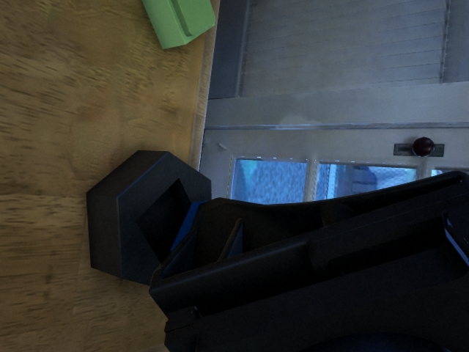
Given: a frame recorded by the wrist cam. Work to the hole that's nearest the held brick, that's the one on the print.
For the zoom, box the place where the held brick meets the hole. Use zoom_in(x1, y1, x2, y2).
zoom_in(30, 120, 260, 350)
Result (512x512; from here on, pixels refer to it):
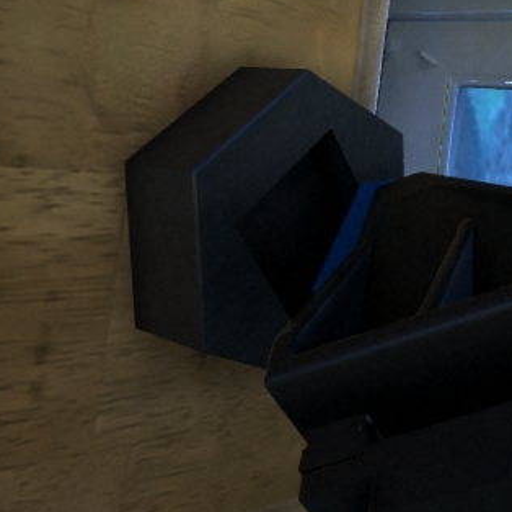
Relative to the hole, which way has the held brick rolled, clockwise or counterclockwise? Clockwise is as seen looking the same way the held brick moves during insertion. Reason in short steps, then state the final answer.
Across its leading end, its midline runs from [346, 337] to [390, 230]
Matched to the hole, that would run from [343, 333] to [393, 234]
So it's rolled about 5° counterclockwise
Answer: counterclockwise
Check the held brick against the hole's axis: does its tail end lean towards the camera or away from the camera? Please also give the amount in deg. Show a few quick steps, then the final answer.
If it were straight, the held brick would be seen about 49° from end-on
It's seen about 57° from end-on
Its tail end leans 57 - 49 = 8° away from the camera, so its leading end points towards the camera
Answer: away, 8°
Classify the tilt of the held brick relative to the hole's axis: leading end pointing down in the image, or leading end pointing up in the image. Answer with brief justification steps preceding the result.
Leading end at [369, 280]
10 mm back along its center line: [406, 277]
If it were straight, that would be at [402, 288]
The difference has a component of 11.4 px up in the image
At about 4.5 px/mm, that's 11.4 / 4.5 = 2.5 mm
Its tail end leans asin(2.5 / 10) = 14° that way, so its leading end points down in the image
Answer: down
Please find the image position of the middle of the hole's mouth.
[315, 230]
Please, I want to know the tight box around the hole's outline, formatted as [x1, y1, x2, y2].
[233, 128, 383, 335]
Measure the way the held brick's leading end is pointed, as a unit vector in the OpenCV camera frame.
[-0.88, 0.15, 0.44]
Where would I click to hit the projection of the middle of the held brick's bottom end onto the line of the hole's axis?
[377, 243]
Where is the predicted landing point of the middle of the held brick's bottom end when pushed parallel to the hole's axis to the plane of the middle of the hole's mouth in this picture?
[308, 266]
